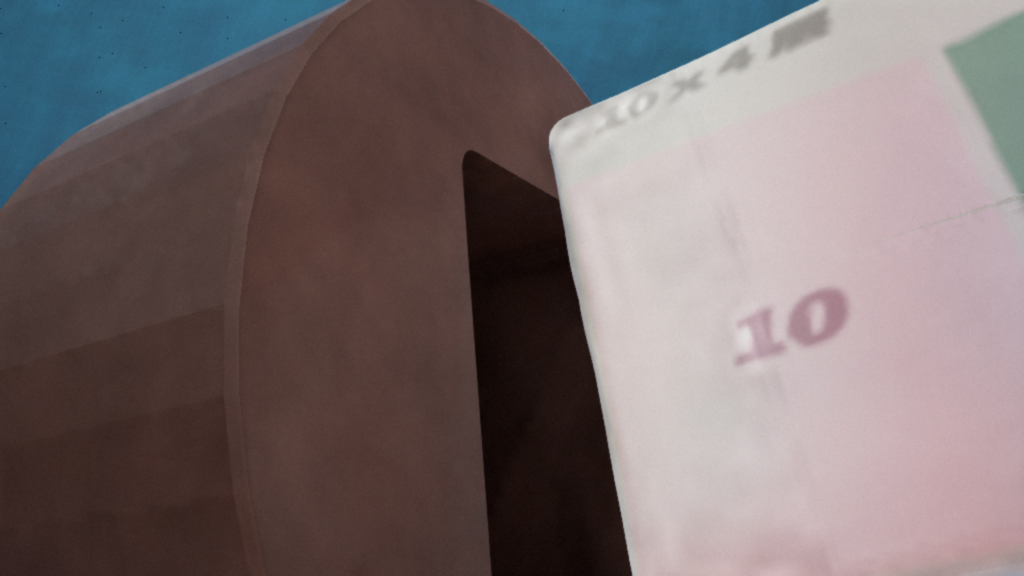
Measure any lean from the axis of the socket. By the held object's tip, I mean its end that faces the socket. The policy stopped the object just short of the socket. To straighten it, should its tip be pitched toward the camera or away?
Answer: Its tip should be pitched away from the camera.

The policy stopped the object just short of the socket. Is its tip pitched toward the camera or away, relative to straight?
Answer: Its tip is pitched toward the camera.

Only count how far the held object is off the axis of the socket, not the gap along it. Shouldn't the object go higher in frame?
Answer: No

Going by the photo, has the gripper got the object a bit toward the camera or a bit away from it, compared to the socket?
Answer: A bit away from the camera, 1.7 mm.

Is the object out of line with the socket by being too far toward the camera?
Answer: No

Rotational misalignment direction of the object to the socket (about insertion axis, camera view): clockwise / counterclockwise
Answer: clockwise

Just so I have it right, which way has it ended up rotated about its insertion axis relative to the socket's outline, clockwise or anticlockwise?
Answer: Clockwise

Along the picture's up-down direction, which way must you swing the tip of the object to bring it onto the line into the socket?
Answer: Upward

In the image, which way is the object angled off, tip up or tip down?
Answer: Tip down
